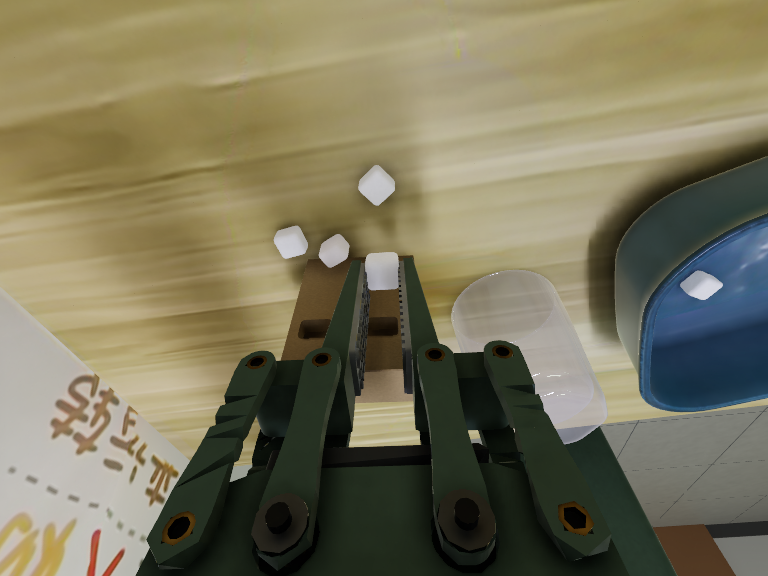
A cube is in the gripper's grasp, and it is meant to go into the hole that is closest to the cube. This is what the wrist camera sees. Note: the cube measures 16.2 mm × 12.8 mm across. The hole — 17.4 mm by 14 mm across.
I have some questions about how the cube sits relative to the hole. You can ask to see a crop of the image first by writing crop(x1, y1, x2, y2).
crop(310, 220, 450, 360)
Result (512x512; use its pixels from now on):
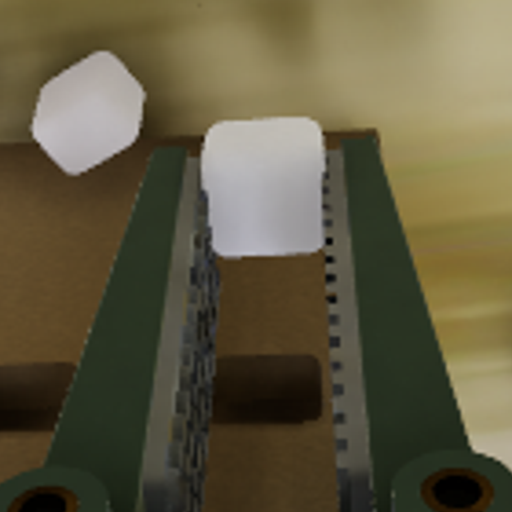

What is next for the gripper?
Tilt the cube's tail end 9° to the near side, pivoting on its leading end. Shift the cube 2.1 mm left and 6.8 mm to the near side. Then push it straight in.

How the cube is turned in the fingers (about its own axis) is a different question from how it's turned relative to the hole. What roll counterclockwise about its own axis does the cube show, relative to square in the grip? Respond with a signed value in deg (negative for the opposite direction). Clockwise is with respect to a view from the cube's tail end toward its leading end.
0
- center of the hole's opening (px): (263, 388)
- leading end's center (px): (269, 239)
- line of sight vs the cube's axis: 60°
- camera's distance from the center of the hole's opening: 18.8 cm
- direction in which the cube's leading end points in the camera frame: [0.07, 0.86, 0.50]
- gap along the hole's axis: 22.5 mm
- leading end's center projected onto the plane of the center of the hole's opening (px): (275, 355)
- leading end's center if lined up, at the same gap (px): (256, 271)
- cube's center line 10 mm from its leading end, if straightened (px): (266, 181)
